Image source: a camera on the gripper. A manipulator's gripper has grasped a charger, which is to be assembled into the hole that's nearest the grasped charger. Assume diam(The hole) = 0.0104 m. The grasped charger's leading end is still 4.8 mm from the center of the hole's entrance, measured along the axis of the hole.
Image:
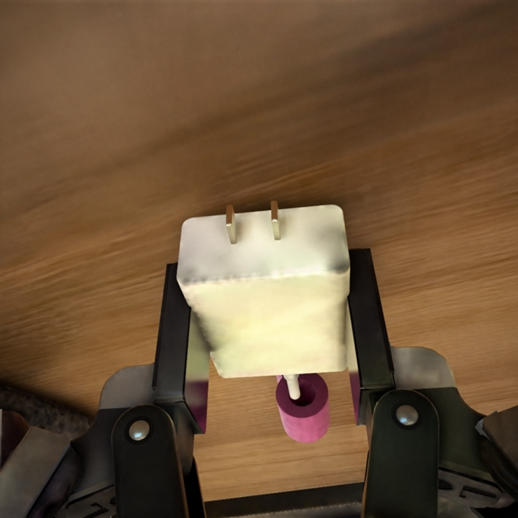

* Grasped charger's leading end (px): (295, 394)
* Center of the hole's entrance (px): (301, 392)
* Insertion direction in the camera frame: [0.13, 0.61, 0.78]
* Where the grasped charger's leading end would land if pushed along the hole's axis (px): (296, 399)
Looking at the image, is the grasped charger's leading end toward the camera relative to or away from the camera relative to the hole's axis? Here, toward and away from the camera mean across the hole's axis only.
Toward
